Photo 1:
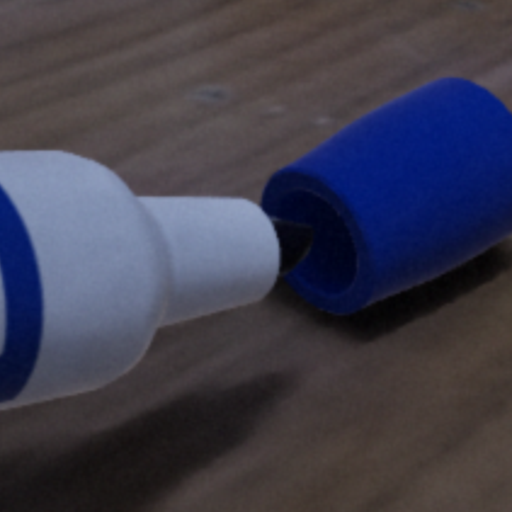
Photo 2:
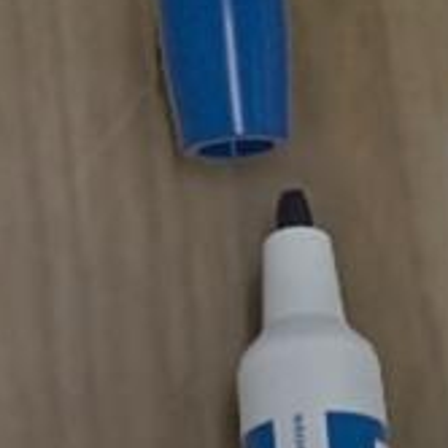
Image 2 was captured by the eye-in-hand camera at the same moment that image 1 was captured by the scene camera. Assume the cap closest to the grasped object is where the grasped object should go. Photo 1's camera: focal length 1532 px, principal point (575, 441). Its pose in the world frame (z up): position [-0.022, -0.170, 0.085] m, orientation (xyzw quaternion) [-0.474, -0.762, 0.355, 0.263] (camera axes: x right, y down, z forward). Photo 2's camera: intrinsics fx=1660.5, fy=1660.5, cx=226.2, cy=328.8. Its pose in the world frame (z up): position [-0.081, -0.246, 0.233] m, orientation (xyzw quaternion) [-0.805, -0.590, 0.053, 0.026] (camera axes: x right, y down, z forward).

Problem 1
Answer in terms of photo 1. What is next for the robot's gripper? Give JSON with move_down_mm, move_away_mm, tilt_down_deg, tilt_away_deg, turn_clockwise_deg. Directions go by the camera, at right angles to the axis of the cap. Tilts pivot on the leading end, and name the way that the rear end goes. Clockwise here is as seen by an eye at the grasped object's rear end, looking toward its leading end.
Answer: {"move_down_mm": -0.1, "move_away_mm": 8.3, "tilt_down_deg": 14, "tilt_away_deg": 11, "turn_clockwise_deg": 0}
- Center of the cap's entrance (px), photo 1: (314, 243)
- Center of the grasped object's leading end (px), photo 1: (309, 247)
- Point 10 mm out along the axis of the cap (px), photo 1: (237, 284)
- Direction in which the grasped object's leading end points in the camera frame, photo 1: [0.55, -0.19, 0.81]
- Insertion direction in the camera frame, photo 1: [0.59, -0.46, 0.66]
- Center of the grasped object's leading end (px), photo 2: (287, 186)
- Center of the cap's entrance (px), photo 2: (235, 148)
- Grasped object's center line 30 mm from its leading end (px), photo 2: (306, 393)
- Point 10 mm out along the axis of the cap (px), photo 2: (242, 220)
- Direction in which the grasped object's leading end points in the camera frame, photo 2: [-0.06, -0.91, 0.41]
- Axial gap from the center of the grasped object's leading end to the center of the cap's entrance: 7.0 mm
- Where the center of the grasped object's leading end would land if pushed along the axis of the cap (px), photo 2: (282, 135)
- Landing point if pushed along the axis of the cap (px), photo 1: (363, 218)
